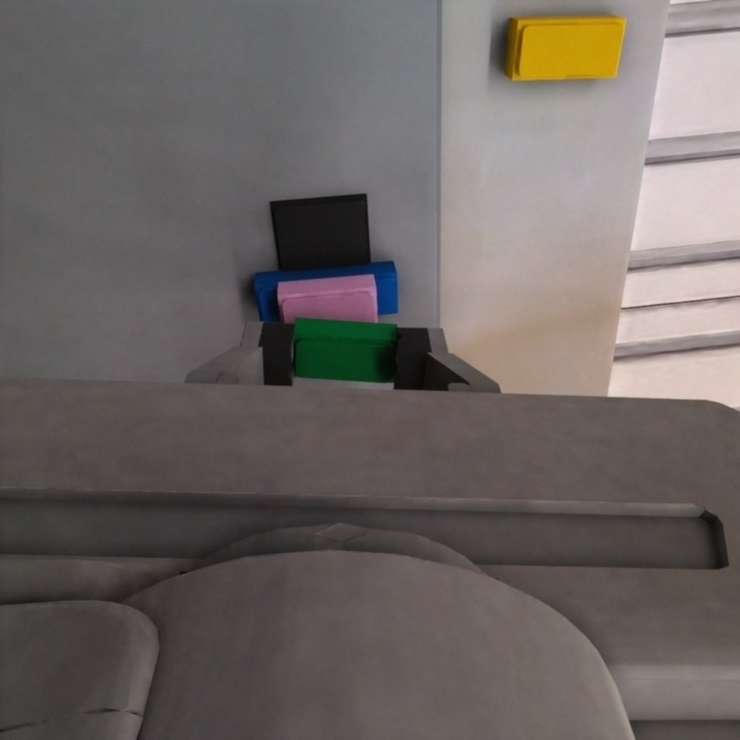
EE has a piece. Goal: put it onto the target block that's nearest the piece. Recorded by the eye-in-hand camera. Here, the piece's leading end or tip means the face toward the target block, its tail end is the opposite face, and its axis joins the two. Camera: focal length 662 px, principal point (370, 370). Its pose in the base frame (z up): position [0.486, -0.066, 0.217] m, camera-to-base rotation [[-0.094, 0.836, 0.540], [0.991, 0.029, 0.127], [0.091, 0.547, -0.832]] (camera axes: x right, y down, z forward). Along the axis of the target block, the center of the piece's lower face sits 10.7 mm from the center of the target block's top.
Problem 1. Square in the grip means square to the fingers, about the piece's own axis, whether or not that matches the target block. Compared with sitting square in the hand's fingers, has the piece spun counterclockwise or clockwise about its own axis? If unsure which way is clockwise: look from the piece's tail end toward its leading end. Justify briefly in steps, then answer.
Across its leading end, its midline runs from (294, 338) to (395, 345)
Square in the fingers, that would run from (294, 340) to (395, 344)
So it's rolled about 2° clockwise
Answer: clockwise
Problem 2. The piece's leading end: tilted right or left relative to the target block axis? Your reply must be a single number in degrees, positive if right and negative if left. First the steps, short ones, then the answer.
Leading end at (344, 342)
10 mm back along its center line: (344, 359)
If it were straight, that would be at (346, 358)
The difference has a component of 2.6 px left
At about 3.28 px/mm, that's 2.6 / 3.28 = 0.8 mm
Its tail end leans asin(0.8 / 10) = 5° that way, so its leading end points right
Answer: 5
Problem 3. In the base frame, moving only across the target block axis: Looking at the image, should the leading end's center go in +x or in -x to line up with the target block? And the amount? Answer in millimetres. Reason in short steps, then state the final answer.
Move right ≈ -4.2 mm, along [-0.15, 0.99, 0.00]
Move away from the camera ≈ -4.2 mm, along [0.99, 0.15, 0.00]
x: -4.2 × -0.15 + -4.2 × 0.99 = -3.5 mm
Answer: 3.5 mm -x
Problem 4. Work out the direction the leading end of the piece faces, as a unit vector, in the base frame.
[-0.04, 0.07, -1.00]
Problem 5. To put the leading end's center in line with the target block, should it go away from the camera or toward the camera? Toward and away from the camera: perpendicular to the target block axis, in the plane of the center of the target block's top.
toward
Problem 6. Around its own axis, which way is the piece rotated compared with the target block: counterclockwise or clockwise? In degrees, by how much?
8° clockwise
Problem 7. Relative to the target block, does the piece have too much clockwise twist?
Yes.
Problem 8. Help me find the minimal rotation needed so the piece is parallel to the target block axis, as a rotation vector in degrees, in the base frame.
[-4, -2, 0]
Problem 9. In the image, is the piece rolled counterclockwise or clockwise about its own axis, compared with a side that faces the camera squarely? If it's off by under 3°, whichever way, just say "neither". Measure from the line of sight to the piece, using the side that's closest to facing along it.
neither
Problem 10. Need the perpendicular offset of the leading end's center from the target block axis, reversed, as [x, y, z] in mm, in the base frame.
[-3.5, -4.8, 0.0]
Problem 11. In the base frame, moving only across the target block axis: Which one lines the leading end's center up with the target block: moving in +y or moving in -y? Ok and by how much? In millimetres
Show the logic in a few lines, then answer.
Move right ≈ -4.2 mm, along [-0.15, 0.99, 0.00]
Move away from the camera ≈ -4.2 mm, along [0.99, 0.15, 0.00]
y: -4.2 × 0.99 + -4.2 × 0.15 = -4.8 mm
Answer: 4.8 mm -y
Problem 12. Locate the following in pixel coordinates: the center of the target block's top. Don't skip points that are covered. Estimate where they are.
(329, 315)
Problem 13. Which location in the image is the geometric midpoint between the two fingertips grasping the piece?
(345, 342)
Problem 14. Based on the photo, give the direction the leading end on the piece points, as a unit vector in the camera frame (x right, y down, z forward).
[-0.01, -0.58, 0.82]
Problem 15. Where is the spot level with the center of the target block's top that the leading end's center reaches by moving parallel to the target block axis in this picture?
(343, 325)
